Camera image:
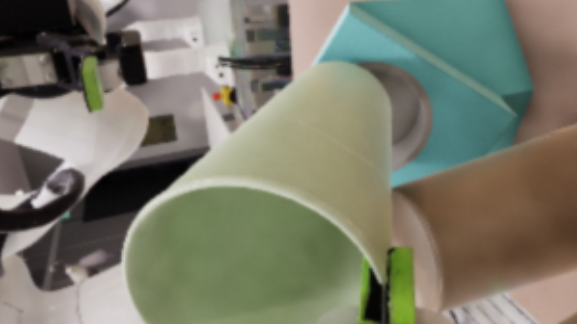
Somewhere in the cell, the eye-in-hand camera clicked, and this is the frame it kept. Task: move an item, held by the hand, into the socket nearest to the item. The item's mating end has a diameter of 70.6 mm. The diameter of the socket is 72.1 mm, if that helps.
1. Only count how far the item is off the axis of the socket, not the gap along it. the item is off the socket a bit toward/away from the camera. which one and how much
toward, 10 mm
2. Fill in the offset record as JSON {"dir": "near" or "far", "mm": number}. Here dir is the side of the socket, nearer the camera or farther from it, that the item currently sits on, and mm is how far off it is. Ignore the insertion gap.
{"dir": "near", "mm": 10}
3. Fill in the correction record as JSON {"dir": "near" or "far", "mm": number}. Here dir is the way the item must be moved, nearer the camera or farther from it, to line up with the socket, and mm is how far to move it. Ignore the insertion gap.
{"dir": "far", "mm": 10}
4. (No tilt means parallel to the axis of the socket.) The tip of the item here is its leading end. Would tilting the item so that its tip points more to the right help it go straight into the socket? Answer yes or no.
no
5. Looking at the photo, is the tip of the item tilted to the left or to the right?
To the right.
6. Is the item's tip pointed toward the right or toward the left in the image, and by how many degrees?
Toward the right, 8.1°
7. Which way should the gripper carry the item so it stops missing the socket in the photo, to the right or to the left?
It should carry it to the right.
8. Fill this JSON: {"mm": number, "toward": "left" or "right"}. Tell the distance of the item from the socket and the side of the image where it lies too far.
{"mm": 21, "toward": "left"}
